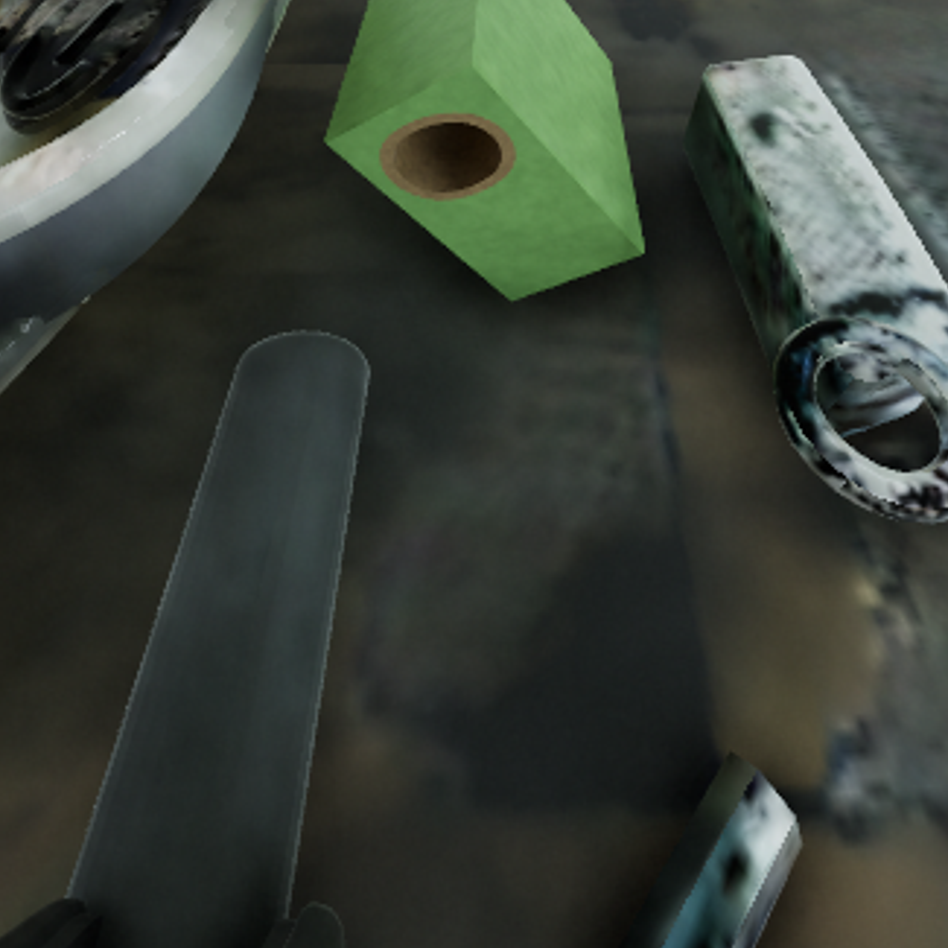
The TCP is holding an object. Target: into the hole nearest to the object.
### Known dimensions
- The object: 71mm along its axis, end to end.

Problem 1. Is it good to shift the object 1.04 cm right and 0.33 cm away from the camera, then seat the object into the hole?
Yes. It's already straight, so go ahead.
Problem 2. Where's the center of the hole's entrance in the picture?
[447, 158]
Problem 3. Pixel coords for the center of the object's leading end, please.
[308, 352]
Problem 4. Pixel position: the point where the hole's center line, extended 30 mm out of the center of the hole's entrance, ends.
[419, 407]
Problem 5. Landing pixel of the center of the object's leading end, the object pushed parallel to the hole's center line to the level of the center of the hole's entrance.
[366, 125]
